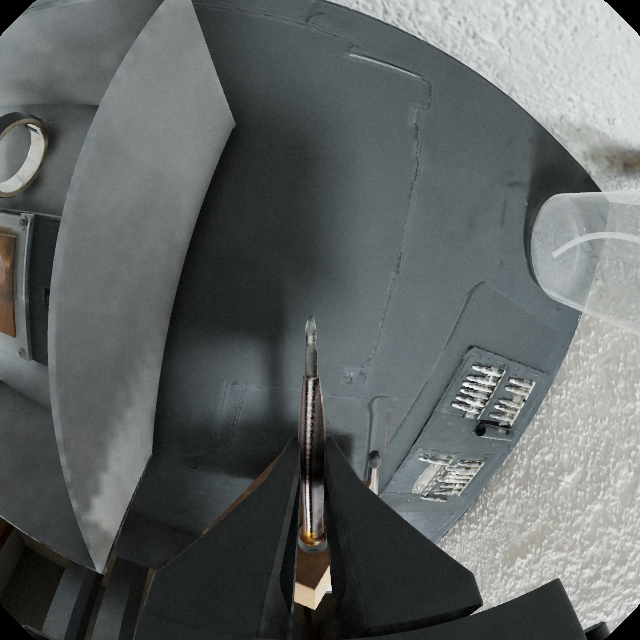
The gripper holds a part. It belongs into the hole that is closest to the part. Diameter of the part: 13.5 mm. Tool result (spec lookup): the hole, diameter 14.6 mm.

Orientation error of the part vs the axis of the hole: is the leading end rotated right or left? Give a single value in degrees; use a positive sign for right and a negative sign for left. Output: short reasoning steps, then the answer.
Leading end at (313, 536)
50 mm back along its center line: (312, 466)
If it were straight, that would be at (312, 467)
The difference has a component of 0.5 px left
At about 2.7 px/mm, that's 0.5 / 2.7 = 0.2 mm
Its back end leans asin(0.2 / 50) = 0° that way
Final answer: 0
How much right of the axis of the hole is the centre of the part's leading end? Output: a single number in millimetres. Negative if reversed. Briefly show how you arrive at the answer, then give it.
Leading end at (313, 536), hole at (313, 539)
Gap along the axis ≈ 1.0 mm
Pushed straight in, it lands at (313, 537)
Its miss has a component of 0.4 px right
Scale that way ≈ 2.11 px/mm
Offset = 0.4 / 2.11 = 0.2 mm
Final answer: 0.2
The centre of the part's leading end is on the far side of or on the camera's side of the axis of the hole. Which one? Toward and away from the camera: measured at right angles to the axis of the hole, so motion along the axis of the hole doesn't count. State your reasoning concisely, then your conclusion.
Leading end at (313, 536), hole at (313, 539)
Gap along the axis ≈ 1.0 mm
Pushed straight in, it lands at (313, 537)
Its miss has a component of 2.5 px away from the camera
Scale that way ≈ 1.64 px/mm
Offset = 2.5 / 1.64 = 1.5 mm
Final answer: far side
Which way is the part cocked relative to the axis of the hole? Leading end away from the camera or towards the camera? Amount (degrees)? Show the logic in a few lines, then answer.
If it were straight, the part would be seen about 32° from end-on
It's seen about 32° from end-on
Its back end leans 32 - 32 = 0°
Final answer: 0°
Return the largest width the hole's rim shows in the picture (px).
31
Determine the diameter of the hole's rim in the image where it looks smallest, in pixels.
24
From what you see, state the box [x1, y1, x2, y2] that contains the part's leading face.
[299, 525, 327, 547]
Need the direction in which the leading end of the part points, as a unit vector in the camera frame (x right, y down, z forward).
[-0.01, 0.96, 0.27]
